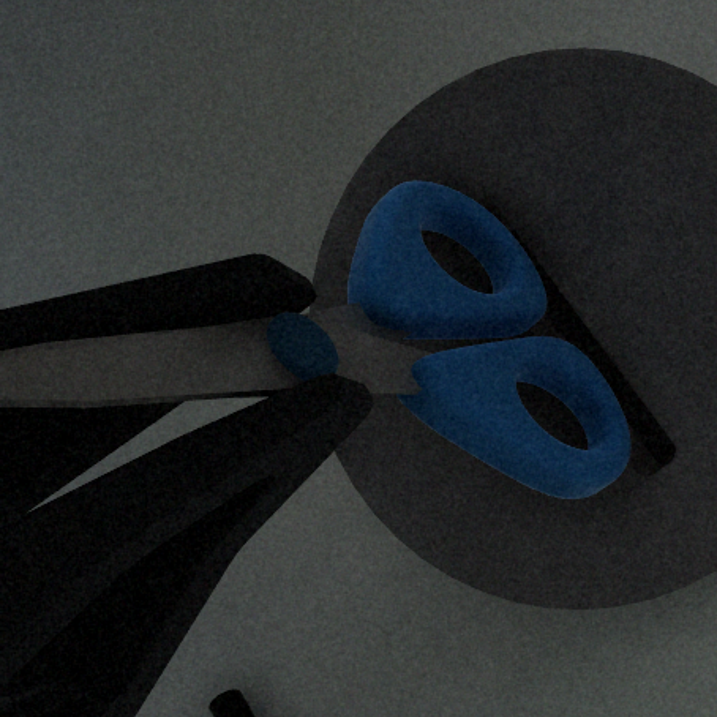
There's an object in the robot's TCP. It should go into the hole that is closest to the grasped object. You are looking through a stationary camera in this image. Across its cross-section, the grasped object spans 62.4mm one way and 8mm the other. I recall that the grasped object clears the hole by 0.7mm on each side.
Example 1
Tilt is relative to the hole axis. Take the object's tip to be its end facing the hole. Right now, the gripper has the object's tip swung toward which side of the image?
Right
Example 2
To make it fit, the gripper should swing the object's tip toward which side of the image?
Left
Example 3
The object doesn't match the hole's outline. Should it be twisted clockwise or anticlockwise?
anticlockwise
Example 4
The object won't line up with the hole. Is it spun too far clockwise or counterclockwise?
It's spun 4° too far clockwise.
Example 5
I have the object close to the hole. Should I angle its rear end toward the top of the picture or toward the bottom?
Top
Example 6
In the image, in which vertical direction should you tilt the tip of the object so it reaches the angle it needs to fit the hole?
Down
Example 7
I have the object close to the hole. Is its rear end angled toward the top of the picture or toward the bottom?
Bottom
